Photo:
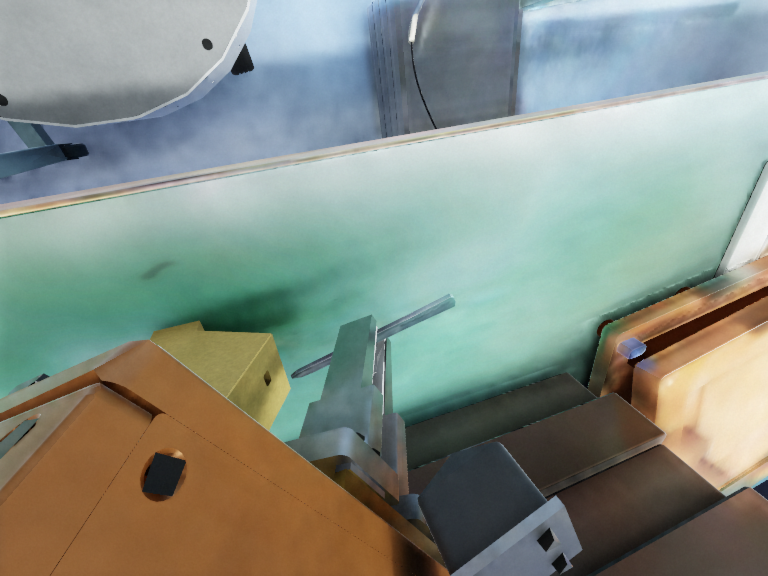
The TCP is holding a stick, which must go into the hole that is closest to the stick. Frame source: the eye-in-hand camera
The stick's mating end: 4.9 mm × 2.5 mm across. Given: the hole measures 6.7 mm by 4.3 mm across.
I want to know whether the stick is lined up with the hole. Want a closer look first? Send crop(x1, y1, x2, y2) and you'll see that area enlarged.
crop(240, 310, 350, 420)
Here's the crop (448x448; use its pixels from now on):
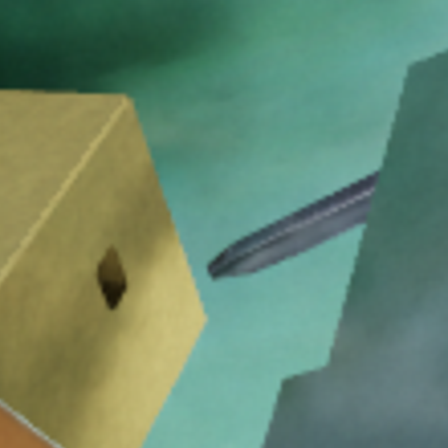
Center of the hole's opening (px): (112, 278)
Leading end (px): (211, 272)
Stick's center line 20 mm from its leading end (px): (365, 198)
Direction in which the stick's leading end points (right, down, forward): [-0.89, 0.44, 0.12]
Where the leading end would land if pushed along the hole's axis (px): (145, 268)
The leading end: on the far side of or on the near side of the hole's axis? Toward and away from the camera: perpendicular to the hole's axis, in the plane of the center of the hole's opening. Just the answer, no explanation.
Far side
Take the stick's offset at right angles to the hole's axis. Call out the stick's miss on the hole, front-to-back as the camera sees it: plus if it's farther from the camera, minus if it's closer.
+7.0 mm
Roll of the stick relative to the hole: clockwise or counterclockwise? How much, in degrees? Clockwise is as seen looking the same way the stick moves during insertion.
Unclear from this view: somewhere between 3° clockwise and 38° counterclockwise. I'd look again from closer, or from another side.
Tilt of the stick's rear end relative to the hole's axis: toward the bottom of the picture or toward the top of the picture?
Up
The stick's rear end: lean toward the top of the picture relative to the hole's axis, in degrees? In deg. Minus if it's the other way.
26
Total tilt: 27°
